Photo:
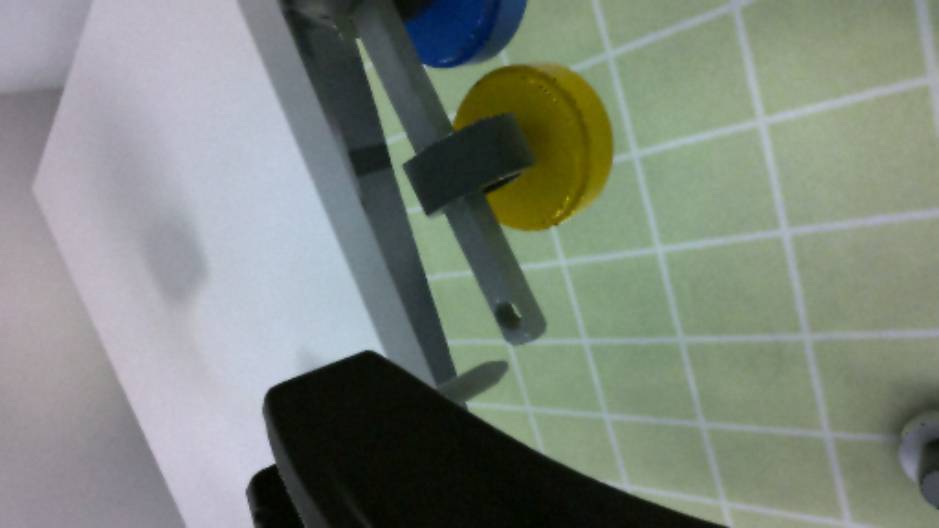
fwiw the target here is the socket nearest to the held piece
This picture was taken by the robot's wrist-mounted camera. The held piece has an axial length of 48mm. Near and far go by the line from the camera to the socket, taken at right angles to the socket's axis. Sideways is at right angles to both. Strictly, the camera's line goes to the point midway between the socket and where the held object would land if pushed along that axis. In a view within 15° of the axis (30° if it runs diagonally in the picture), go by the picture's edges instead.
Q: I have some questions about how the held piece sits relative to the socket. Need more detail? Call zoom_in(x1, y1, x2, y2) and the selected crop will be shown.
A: zoom_in(390, 210, 640, 460)
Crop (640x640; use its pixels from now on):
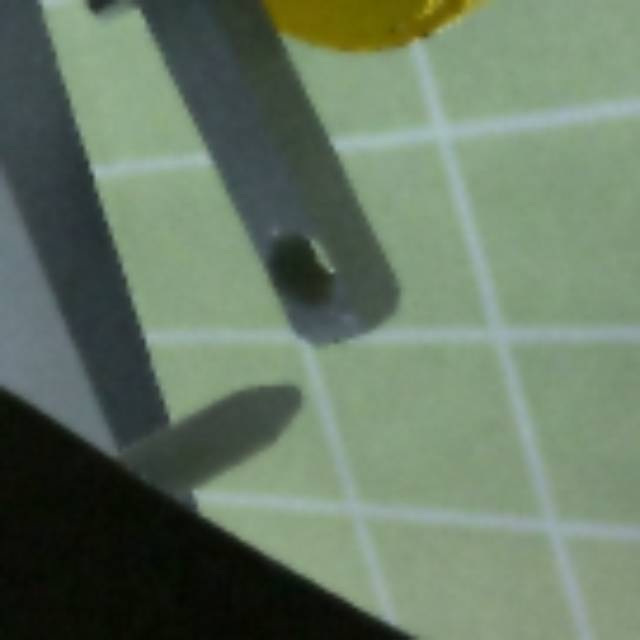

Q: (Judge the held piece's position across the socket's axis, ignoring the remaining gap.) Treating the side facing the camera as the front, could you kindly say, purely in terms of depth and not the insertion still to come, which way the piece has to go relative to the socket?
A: Toward the back

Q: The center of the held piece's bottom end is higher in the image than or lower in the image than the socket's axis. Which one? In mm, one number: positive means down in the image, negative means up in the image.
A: 8.8

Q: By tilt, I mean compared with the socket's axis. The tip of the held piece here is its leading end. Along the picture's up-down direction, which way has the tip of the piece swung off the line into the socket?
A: Downward

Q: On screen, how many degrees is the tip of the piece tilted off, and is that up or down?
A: 5.8°, down

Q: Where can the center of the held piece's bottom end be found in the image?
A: (295, 395)

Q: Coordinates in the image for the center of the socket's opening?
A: (299, 269)

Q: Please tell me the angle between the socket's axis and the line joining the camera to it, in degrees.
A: 44.4

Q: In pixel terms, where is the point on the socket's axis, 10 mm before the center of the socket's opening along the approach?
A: (234, 312)

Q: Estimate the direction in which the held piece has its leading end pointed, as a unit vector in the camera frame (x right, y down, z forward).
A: [0.70, -0.25, 0.66]

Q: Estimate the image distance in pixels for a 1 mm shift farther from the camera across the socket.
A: 7.6

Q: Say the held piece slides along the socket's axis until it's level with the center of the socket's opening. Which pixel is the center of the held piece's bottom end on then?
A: (387, 326)

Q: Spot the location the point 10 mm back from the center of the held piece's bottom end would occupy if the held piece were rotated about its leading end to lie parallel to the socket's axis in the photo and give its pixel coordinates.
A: (221, 450)

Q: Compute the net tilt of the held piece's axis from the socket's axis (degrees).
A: 6.2
